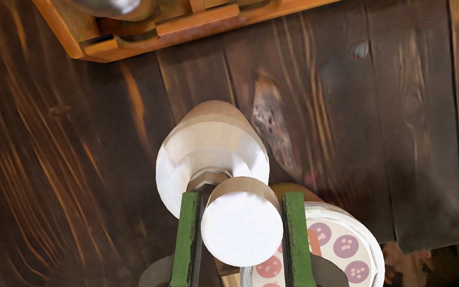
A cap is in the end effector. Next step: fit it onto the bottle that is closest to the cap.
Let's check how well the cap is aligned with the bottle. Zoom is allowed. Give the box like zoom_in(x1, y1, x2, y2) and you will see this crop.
zoom_in(140, 110, 310, 280)
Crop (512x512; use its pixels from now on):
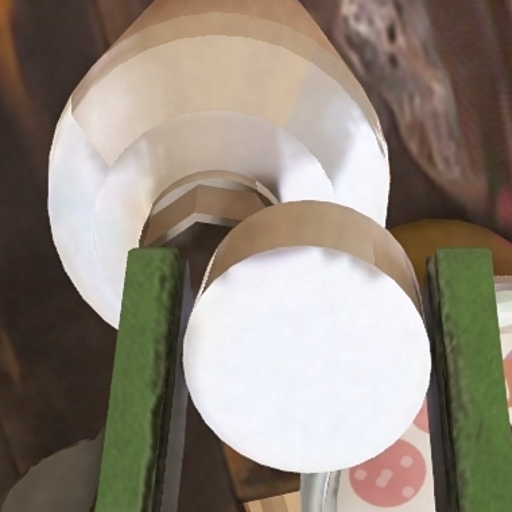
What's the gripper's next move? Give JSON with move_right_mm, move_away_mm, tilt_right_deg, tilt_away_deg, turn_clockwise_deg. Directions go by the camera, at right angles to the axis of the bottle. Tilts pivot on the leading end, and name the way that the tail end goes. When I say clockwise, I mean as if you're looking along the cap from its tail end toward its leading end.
{"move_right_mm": -15.4, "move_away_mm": 3.6, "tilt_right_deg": 6, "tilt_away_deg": -1, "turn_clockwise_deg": 0}
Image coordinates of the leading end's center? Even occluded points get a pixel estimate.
x=310, y=303
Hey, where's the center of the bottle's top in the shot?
x=213, y=289
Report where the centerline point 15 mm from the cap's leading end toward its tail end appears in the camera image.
x=306, y=350
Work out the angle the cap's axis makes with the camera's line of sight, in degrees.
25
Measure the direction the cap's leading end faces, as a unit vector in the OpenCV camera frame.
[0.08, -0.22, 0.97]
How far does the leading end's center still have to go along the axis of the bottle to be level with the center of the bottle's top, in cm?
1.64 cm
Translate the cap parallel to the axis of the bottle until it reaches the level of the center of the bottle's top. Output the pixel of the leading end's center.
x=302, y=263
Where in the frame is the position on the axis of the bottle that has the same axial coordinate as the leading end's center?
x=210, y=331
